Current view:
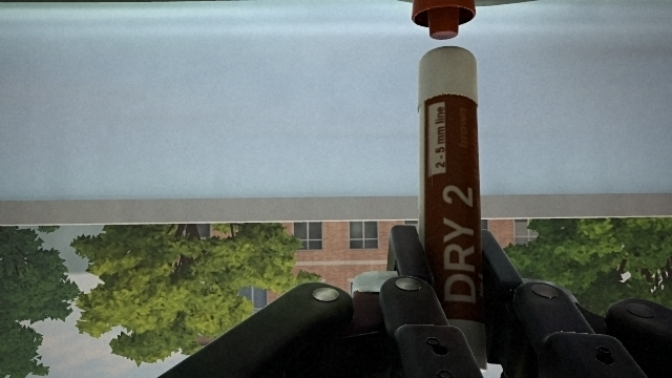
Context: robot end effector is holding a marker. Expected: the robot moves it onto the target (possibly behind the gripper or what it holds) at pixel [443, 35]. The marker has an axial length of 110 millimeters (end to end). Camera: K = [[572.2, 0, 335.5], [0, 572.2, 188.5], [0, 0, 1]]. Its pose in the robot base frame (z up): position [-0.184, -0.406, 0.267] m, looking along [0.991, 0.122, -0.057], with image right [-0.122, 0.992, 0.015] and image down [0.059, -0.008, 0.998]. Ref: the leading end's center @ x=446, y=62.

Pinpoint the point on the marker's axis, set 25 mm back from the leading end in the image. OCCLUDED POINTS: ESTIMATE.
x=448, y=134

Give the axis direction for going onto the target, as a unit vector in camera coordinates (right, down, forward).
[-0.02, -1.00, 0.06]

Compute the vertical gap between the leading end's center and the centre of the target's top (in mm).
6.2

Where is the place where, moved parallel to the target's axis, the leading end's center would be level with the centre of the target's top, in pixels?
x=446, y=42

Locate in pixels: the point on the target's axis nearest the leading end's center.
x=444, y=56

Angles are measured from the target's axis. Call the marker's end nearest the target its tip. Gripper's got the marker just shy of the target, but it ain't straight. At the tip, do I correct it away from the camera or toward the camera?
Toward

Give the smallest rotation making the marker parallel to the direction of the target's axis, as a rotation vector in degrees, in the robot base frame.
[-6, 18, 0]

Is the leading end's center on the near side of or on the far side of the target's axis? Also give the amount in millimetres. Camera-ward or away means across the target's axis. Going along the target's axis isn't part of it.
6.8 mm to the far side

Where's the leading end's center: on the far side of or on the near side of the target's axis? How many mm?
6.8 mm to the far side

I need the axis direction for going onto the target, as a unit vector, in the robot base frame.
[0.00, 0.00, -1.00]

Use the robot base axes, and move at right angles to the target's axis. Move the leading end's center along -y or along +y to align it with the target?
-y

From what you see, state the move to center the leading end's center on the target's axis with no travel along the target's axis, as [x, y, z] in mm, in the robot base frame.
[-6.3, -2.8, 0.0]
